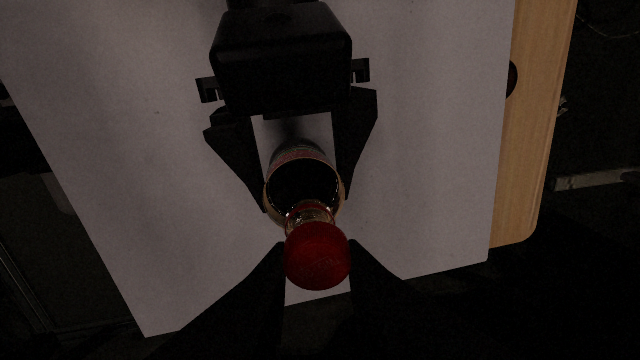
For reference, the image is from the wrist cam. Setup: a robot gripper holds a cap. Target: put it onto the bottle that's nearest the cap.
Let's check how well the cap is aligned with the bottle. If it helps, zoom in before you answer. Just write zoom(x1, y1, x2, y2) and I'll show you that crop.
zoom(250, 150, 410, 310)
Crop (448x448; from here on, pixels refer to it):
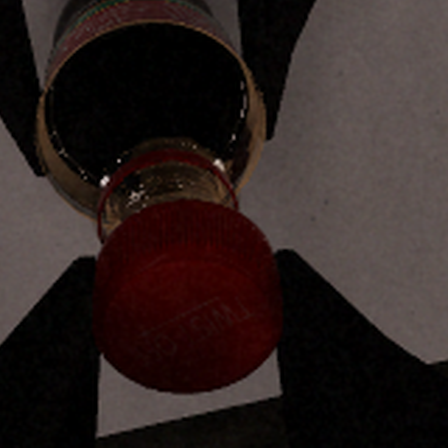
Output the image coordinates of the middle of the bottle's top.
[174, 253]
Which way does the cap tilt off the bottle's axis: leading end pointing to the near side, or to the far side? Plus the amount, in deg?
Near side, 4°
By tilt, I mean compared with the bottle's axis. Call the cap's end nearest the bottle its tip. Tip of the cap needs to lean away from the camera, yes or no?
Yes
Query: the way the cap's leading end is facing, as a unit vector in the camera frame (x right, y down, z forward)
[-0.04, -0.41, 0.91]
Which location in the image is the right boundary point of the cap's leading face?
[275, 260]
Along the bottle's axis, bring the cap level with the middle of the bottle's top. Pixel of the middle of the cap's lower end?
[174, 214]
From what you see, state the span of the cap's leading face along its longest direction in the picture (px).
181 px
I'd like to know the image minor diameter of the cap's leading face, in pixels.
144 px
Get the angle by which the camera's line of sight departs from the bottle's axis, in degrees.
34°
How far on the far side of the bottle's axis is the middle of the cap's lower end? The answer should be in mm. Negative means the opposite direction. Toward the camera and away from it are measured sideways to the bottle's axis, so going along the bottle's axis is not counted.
-8.7
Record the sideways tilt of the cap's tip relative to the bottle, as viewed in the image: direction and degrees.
Right, 6°
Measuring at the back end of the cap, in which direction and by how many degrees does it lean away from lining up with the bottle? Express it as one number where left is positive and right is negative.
+6°
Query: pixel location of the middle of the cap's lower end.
[186, 273]
